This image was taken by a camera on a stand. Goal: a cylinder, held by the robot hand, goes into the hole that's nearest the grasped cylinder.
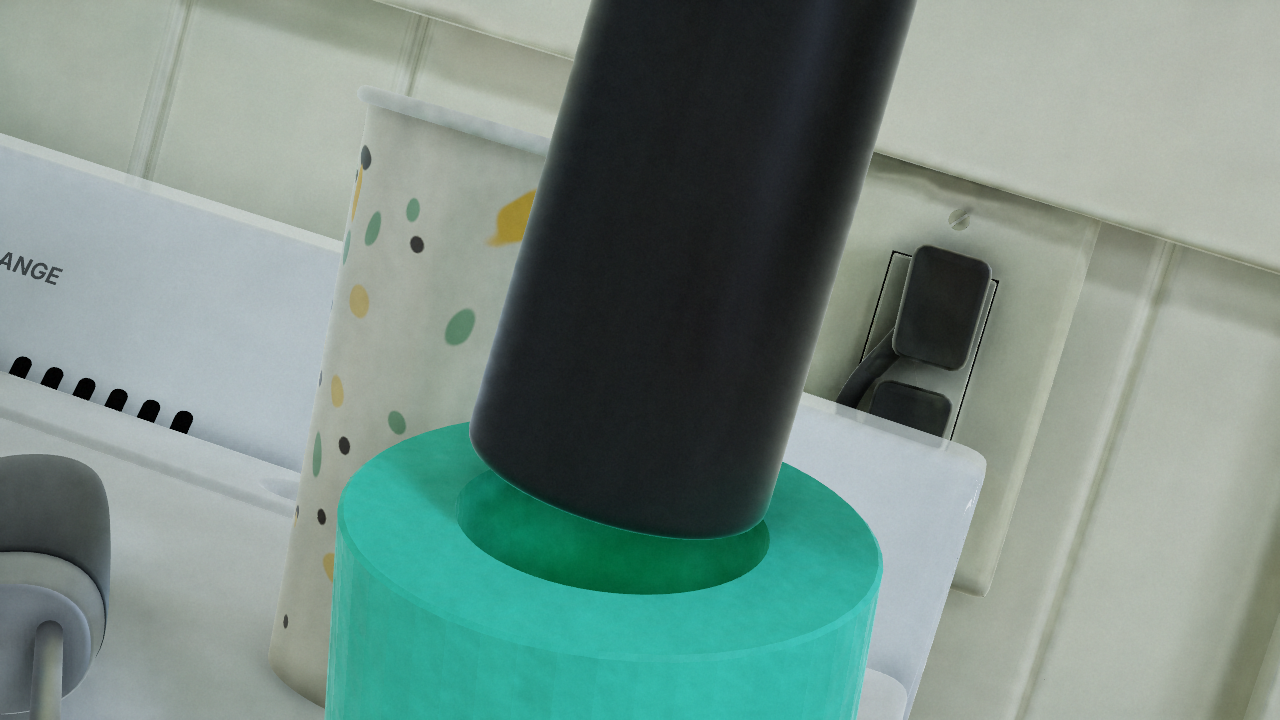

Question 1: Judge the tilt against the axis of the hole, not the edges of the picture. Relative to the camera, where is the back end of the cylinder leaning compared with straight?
Away from the camera

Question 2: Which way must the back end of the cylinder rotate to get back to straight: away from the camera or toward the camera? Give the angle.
Toward the camera, 5°

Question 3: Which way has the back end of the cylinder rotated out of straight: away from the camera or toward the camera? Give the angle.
Away from the camera, 5°

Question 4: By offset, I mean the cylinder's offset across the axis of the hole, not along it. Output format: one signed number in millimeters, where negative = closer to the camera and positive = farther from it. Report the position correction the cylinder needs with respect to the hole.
-1.8

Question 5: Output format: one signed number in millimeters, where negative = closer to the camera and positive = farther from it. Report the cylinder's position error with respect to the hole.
1.8

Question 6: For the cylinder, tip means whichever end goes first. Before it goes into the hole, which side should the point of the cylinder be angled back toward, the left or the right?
It should be angled back toward the right.

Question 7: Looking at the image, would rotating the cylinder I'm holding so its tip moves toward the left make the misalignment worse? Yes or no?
Yes

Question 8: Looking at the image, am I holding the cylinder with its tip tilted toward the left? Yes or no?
Yes
